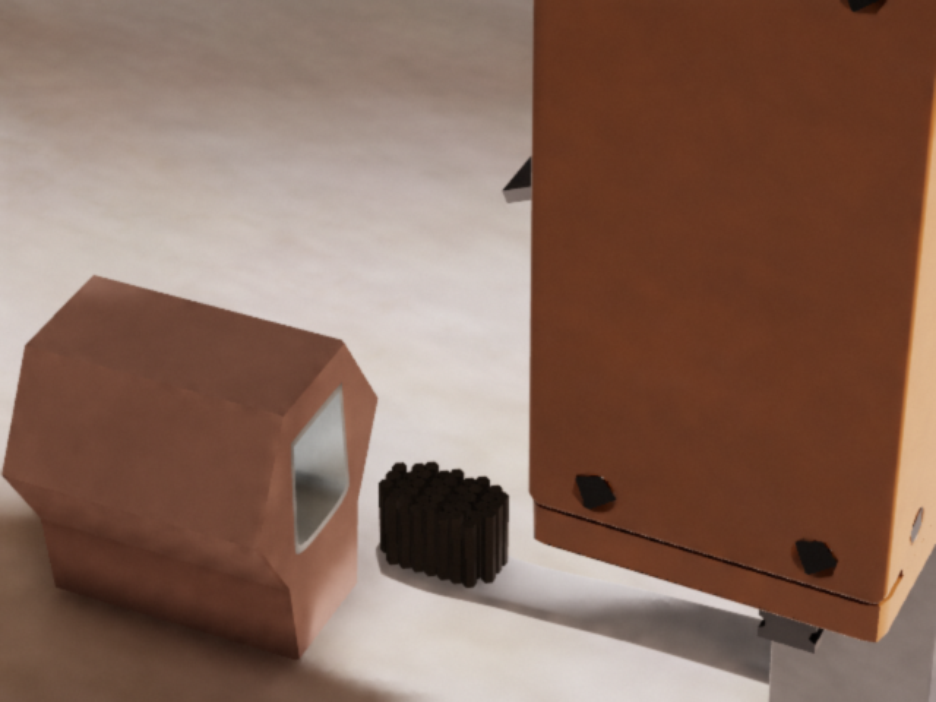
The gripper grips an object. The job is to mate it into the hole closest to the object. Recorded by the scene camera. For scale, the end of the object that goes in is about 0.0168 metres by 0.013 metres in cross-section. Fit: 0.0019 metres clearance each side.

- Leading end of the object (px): (380,512)
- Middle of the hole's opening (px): (319,470)
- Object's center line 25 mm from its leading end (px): (525,555)
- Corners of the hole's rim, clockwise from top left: (341,389), (346,491), (298,552), (291,449)
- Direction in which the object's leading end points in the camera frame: [-0.90, -0.25, 0.35]
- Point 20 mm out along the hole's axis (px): (434,502)
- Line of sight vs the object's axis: 68.6 degrees
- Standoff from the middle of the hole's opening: 12 mm
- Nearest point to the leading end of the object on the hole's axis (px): (388,489)
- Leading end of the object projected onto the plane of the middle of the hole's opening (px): (311,493)
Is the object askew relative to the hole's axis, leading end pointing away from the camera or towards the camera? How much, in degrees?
0.0 degrees
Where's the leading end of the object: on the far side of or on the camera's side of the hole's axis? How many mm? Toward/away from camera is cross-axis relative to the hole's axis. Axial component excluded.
1 mm to the camera's side
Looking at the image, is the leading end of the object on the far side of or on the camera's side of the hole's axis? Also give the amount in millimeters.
1 mm to the camera's side
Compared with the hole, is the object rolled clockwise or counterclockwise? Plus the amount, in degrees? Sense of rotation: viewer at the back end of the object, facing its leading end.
1.5 degrees clockwise
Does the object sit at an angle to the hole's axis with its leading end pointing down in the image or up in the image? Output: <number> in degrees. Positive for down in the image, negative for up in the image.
-0.7
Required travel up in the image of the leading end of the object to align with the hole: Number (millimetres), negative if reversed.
4
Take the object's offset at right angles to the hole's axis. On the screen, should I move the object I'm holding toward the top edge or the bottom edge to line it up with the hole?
top
